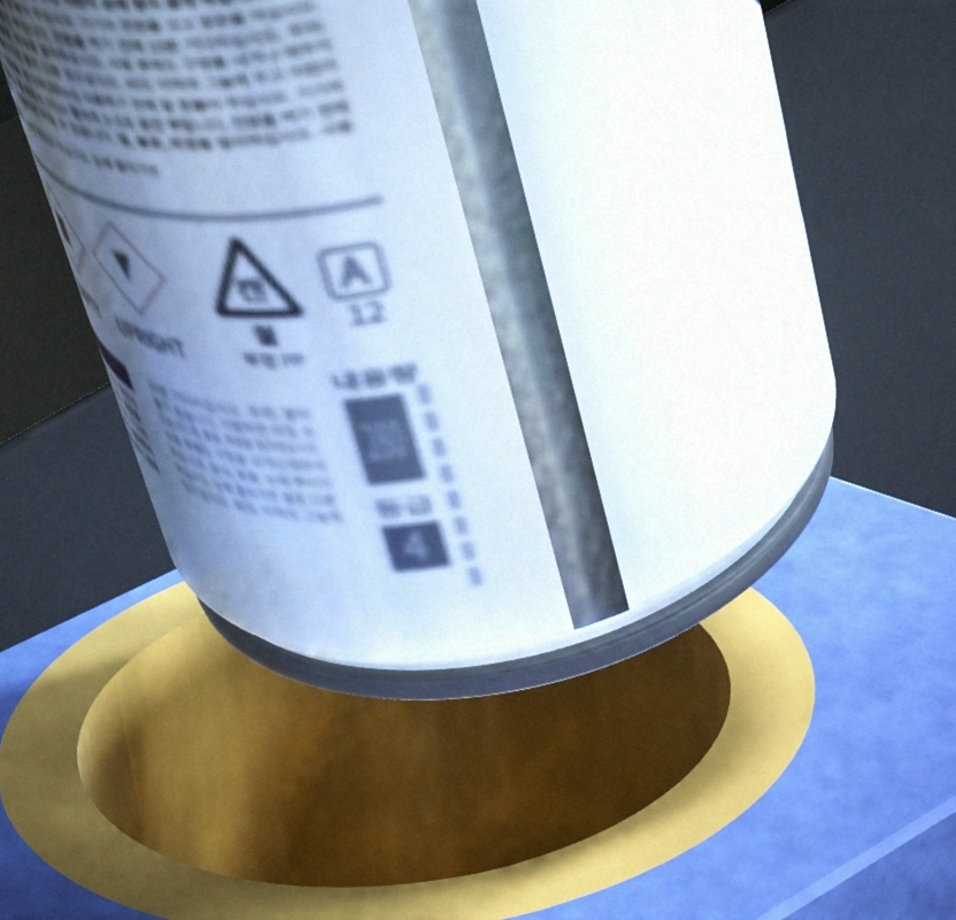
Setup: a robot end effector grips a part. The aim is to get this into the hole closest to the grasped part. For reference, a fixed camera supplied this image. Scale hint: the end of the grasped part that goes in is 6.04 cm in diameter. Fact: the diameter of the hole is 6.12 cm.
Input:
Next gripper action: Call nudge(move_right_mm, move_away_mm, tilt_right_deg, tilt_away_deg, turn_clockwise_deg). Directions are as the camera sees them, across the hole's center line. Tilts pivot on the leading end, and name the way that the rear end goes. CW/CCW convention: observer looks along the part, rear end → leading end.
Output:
nudge(-12.0, 3.9, 7, 8, 0)

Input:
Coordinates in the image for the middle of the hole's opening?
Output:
(400, 707)

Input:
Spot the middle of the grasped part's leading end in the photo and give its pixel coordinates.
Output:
(507, 495)

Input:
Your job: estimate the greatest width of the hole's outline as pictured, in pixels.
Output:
657 px

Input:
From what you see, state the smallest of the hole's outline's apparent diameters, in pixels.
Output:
321 px

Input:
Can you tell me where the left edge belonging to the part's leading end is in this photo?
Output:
(192, 569)

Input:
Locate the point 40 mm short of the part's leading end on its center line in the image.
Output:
(402, 105)

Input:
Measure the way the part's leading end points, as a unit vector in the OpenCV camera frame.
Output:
[0.26, 0.81, 0.52]

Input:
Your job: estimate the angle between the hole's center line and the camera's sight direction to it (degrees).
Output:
61°

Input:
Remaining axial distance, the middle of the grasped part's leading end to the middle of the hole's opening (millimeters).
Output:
22 mm

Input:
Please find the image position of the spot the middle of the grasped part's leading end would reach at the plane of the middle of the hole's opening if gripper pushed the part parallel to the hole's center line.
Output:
(532, 712)
